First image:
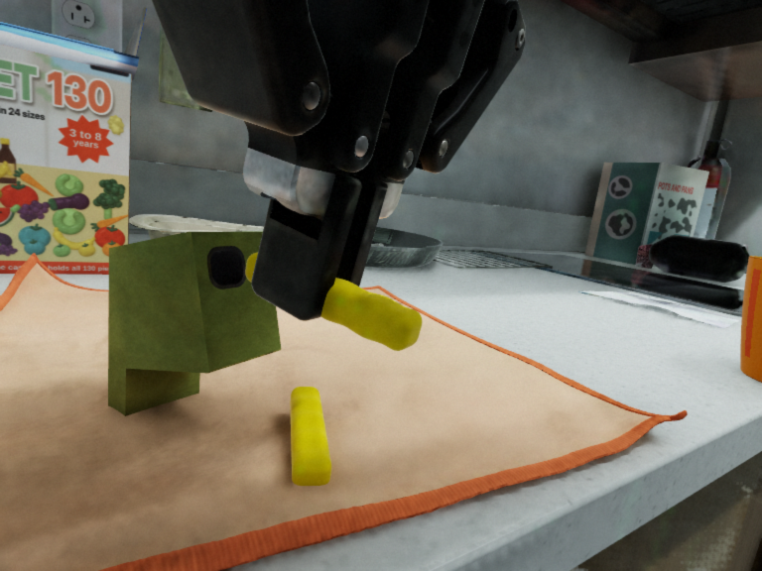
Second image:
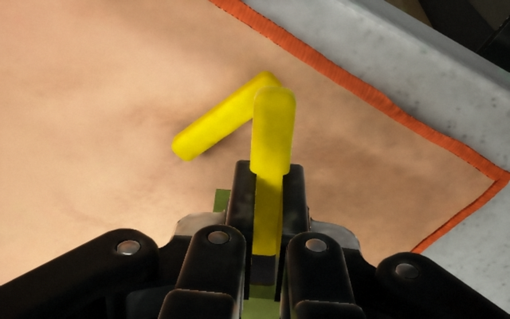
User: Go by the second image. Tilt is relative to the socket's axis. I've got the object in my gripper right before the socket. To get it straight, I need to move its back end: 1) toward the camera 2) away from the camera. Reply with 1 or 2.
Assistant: 1
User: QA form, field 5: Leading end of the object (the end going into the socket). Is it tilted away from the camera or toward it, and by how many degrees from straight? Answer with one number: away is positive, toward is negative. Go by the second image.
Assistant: -23°
